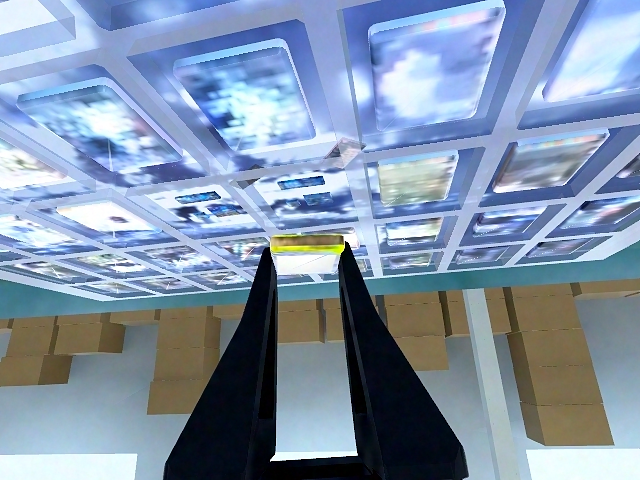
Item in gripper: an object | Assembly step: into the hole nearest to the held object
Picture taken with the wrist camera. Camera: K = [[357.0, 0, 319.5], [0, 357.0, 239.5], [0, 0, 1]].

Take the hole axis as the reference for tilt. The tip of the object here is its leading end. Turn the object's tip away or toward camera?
toward
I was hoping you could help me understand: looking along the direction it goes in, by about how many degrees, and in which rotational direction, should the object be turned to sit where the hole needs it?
15° counterclockwise
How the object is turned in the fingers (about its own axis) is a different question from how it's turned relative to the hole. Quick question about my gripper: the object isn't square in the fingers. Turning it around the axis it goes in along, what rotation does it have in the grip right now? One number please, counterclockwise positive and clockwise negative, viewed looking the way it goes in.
-3°
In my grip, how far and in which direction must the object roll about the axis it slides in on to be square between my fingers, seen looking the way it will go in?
3° counterclockwise
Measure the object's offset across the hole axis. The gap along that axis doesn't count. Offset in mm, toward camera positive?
-8.4 mm
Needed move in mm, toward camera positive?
8.4 mm
